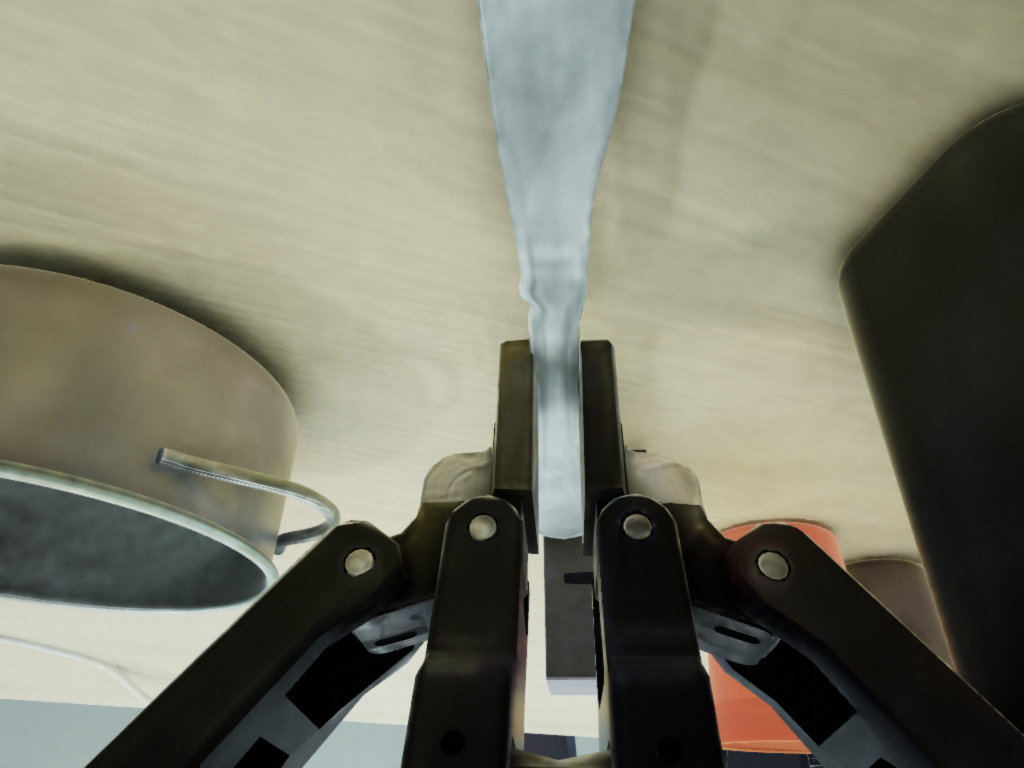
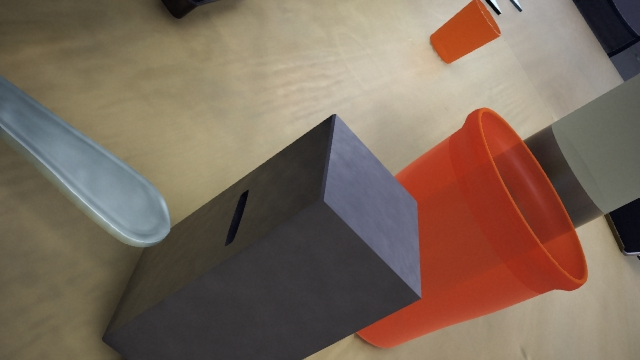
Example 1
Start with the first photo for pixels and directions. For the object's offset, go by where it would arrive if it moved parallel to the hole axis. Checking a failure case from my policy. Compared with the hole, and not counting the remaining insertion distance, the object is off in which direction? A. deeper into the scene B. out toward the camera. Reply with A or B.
A

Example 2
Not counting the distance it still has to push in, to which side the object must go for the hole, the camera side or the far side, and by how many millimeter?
To the camera side, 9.8 mm.

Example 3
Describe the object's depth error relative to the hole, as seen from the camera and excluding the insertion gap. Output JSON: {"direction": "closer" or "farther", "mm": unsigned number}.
{"direction": "farther", "mm": 9.8}

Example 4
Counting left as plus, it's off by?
10.5 mm

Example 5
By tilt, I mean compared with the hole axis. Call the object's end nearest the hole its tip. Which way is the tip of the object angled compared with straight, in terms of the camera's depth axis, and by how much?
Toward the camera, 4°

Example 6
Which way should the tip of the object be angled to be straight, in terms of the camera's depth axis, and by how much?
Away from the camera, 4°

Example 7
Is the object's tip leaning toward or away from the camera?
It's leaning toward the camera.
